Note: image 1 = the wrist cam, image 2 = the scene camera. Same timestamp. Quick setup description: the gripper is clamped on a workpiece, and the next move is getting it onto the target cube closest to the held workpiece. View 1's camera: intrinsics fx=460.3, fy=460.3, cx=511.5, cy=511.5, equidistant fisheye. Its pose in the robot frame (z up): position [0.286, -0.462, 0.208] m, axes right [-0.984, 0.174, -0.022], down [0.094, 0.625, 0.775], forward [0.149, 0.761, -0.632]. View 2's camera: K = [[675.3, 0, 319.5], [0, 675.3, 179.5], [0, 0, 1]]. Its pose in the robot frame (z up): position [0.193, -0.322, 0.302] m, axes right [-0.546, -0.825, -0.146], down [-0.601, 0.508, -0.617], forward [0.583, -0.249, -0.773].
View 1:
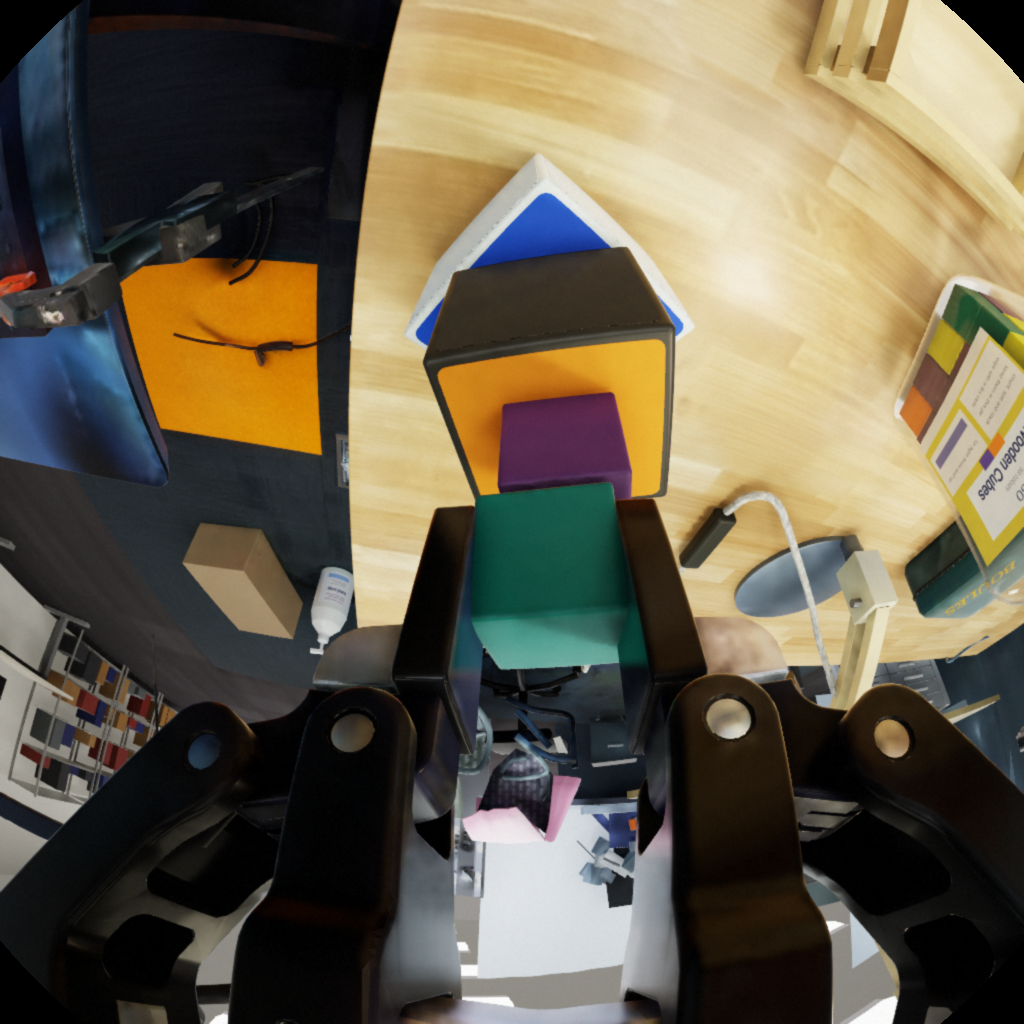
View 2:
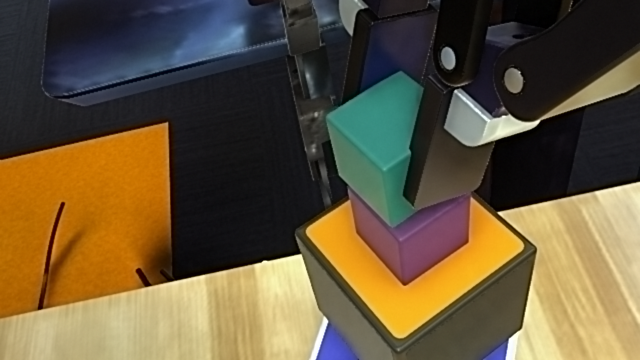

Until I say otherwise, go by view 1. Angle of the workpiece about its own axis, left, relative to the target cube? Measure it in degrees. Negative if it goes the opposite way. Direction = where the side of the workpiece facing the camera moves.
1.2
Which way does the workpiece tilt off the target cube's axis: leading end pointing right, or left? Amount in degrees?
Right, 0.6°
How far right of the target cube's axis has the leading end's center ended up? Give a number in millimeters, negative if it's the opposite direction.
-3.8
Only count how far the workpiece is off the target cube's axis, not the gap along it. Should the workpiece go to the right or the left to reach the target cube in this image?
The right
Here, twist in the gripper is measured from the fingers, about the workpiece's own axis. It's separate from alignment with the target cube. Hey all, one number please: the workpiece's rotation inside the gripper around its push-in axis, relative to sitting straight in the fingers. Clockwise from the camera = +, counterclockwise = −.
-5.8°
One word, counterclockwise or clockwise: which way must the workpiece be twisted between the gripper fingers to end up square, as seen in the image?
clockwise
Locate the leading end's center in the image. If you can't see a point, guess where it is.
(551, 527)
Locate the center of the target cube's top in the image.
(569, 520)
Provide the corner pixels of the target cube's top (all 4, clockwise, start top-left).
(495, 484), (633, 471), (630, 550), (518, 560)
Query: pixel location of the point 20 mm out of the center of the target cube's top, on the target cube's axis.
(575, 609)
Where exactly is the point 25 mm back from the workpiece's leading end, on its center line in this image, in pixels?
(553, 644)
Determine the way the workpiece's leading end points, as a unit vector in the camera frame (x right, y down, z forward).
[0.03, -0.79, 0.61]
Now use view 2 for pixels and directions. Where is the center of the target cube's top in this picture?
(407, 188)
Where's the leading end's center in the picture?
(399, 177)
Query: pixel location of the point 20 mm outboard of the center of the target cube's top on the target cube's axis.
(404, 141)
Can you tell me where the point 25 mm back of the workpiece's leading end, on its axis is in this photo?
(391, 116)
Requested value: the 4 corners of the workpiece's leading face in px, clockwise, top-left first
(338, 175), (405, 130), (464, 179), (392, 229)
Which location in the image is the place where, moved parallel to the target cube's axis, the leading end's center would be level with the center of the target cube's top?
(399, 180)
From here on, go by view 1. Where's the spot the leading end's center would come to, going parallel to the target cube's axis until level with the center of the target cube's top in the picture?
(551, 522)
